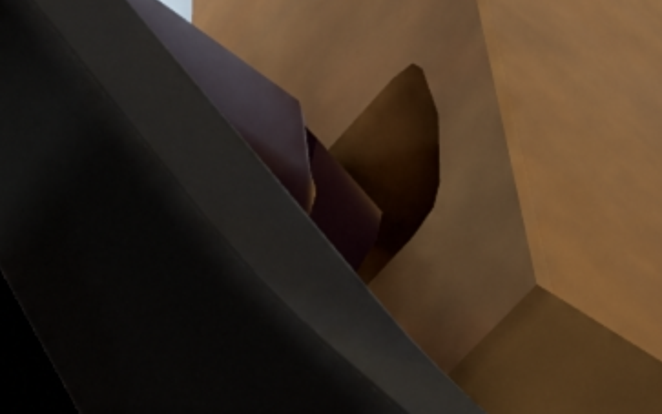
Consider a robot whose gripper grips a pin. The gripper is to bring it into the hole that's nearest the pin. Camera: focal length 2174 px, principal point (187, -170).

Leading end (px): (339, 250)
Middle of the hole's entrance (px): (367, 190)
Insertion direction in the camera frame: [0.81, 0.53, 0.25]
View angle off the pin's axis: 62 deg
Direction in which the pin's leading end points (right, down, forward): [0.76, 0.57, 0.32]
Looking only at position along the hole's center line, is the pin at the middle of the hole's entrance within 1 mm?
Yes
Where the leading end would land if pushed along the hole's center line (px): (345, 254)
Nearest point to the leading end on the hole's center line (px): (361, 187)
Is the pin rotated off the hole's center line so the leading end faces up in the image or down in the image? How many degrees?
3 deg down
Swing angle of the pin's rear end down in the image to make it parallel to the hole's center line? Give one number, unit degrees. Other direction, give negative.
+3
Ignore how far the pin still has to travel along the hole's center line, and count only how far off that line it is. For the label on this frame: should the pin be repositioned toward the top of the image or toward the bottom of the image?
Top
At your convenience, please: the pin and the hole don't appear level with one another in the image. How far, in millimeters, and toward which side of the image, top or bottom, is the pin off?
Toward the bottom, 3 mm
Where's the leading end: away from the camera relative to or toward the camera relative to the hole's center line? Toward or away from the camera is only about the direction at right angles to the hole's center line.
Toward
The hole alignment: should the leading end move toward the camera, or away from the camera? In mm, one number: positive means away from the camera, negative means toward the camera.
+2
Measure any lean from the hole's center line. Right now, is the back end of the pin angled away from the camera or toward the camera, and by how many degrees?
Toward the camera, 5 degrees
